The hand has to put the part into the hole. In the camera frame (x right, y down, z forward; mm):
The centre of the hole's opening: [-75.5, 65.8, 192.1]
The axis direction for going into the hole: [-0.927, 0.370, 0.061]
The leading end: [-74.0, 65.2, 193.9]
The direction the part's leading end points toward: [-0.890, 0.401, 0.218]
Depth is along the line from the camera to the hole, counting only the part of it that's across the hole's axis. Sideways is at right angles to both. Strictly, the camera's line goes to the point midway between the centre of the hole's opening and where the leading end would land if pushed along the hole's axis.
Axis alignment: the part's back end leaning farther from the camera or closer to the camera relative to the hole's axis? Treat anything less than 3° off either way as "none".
closer

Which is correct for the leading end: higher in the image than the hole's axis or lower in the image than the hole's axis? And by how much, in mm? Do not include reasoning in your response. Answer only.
0.3 mm higher

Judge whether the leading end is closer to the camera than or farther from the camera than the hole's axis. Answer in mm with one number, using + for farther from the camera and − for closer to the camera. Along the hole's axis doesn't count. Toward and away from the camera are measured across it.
1.9
